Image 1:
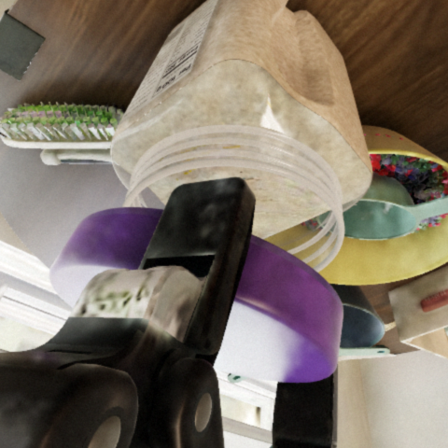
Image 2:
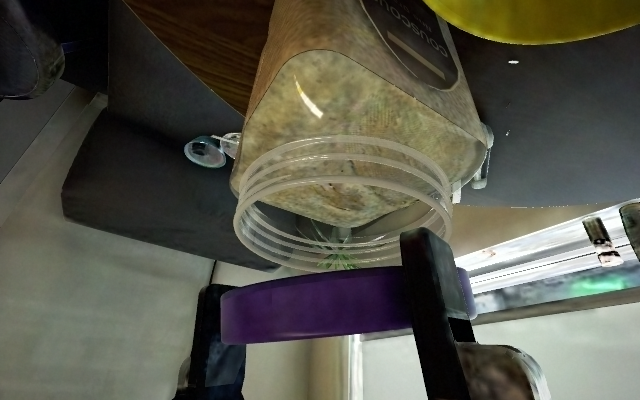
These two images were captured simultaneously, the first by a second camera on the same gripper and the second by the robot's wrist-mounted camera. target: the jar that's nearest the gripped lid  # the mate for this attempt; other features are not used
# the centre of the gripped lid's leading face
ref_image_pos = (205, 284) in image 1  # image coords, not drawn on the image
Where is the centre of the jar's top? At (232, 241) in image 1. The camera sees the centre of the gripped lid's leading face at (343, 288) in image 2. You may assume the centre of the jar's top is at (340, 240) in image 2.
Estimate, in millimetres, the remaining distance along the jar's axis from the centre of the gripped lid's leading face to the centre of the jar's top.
17.6 mm
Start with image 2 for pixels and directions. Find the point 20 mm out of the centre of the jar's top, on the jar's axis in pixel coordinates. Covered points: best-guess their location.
(339, 288)
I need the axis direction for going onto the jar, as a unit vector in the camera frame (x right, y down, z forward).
[0.05, -0.84, 0.53]
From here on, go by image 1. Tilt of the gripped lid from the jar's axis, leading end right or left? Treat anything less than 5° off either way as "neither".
right
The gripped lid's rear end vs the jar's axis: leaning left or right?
left
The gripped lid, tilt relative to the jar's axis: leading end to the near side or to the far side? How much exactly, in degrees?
near side, 6°
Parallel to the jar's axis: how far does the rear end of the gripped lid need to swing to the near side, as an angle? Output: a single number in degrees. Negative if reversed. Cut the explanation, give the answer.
6
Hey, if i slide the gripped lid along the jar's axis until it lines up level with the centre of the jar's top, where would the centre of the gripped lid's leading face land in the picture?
(213, 239)
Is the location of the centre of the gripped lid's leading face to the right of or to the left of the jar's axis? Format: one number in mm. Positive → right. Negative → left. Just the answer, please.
-7.6
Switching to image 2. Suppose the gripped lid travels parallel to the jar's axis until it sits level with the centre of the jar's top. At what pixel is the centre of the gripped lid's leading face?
(343, 248)
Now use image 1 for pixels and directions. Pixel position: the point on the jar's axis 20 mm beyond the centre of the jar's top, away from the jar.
(226, 292)
